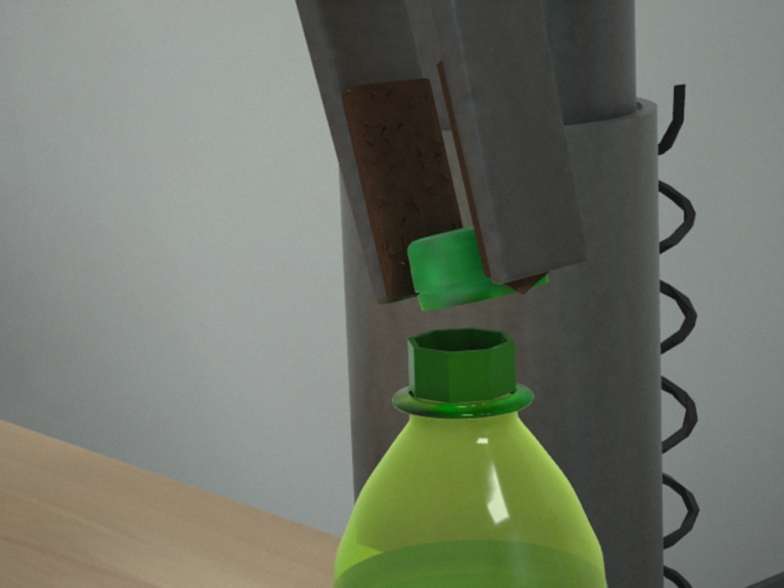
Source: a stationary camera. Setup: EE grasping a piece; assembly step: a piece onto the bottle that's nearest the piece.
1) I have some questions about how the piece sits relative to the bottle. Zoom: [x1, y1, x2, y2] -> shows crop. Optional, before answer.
[370, 160, 650, 440]
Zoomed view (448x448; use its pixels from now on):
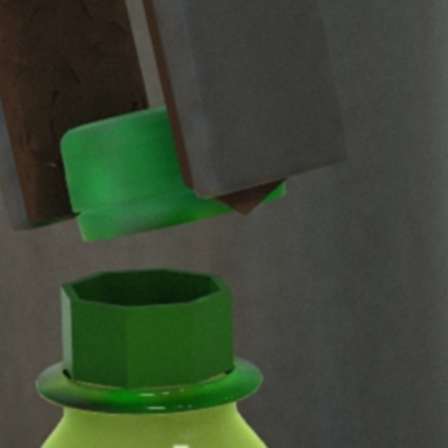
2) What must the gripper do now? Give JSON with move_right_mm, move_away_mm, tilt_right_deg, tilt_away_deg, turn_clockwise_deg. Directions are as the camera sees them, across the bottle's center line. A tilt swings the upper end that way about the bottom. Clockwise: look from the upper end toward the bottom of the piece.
{"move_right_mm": -5.8, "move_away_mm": 5.2, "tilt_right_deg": 11, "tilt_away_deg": -9, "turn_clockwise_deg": 0}
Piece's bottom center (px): (184, 216)
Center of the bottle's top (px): (145, 287)
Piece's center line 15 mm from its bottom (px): (160, 111)
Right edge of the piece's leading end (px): (286, 193)
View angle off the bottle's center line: 76.3°
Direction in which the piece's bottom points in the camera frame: [0.23, 0.97, 0.05]
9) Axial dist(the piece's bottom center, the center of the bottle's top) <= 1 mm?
No
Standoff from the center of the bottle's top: 11.2 mm
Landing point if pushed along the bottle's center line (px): (186, 294)
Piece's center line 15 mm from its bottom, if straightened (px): (181, 110)
